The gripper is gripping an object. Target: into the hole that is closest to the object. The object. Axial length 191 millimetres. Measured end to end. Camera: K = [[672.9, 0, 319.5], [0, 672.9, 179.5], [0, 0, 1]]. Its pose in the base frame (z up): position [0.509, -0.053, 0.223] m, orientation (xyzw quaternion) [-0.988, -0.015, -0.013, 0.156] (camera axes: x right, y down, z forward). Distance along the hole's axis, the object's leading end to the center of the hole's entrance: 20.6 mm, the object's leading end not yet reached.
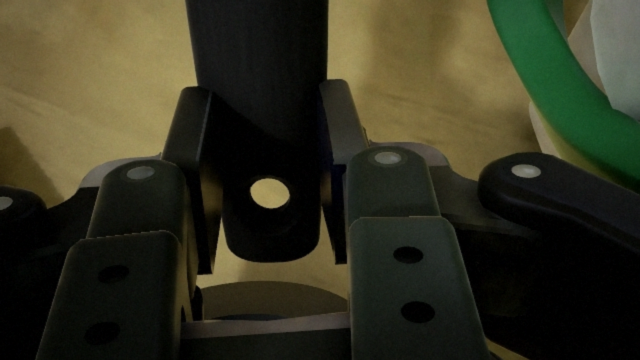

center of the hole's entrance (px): (244, 335)
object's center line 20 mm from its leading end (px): (268, 170)
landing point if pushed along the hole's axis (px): (278, 334)
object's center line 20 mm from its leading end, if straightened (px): (268, 167)
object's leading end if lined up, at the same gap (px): (238, 254)

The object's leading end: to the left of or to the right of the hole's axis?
right

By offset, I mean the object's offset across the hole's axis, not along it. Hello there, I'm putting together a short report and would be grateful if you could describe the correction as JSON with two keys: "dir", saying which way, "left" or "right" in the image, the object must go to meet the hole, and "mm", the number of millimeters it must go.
{"dir": "left", "mm": 8.0}

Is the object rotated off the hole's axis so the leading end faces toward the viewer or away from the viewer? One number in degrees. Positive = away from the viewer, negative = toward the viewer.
5

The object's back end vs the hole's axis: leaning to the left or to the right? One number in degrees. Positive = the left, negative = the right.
1

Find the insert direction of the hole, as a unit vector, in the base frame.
[0.07, -0.82, -0.57]

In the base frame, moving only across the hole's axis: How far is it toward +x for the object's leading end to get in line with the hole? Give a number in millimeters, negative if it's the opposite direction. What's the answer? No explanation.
-7.9

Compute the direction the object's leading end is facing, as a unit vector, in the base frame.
[0.07, -0.76, -0.64]

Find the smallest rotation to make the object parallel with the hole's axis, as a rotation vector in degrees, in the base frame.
[-5, 0, 0]
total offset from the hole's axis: 8.0 mm
